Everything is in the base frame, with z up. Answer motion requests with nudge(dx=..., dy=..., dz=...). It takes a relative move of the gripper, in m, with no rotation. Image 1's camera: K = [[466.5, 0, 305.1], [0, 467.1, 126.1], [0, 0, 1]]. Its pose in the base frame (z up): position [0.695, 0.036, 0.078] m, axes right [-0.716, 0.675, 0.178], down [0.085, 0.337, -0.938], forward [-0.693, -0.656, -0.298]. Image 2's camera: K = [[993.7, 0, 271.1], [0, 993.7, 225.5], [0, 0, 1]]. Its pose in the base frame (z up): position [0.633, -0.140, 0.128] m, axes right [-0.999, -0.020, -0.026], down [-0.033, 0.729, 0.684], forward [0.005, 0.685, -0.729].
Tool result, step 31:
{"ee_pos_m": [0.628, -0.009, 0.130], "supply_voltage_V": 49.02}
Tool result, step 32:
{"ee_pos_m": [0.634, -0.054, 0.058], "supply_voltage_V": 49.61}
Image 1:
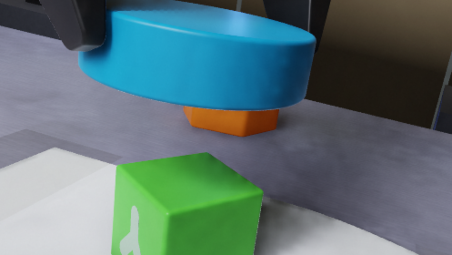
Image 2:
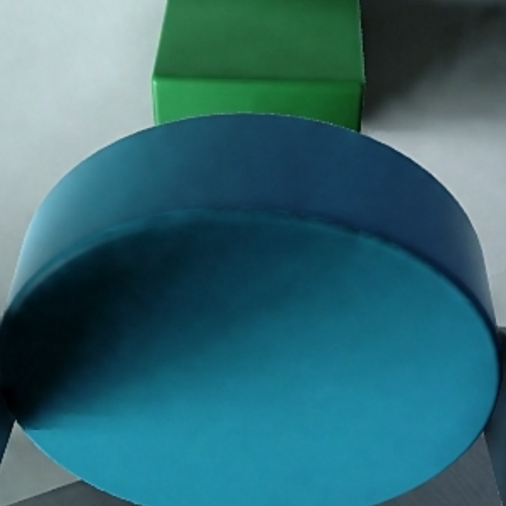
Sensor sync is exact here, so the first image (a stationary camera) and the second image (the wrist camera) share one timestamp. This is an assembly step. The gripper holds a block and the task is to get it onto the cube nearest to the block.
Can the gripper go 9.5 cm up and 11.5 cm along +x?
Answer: nudge(dx=0.115, dy=0.000, dz=0.095)
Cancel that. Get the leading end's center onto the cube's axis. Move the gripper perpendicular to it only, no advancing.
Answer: nudge(dx=0.000, dy=0.002, dz=0.000)
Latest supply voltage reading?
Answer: 49.61 V
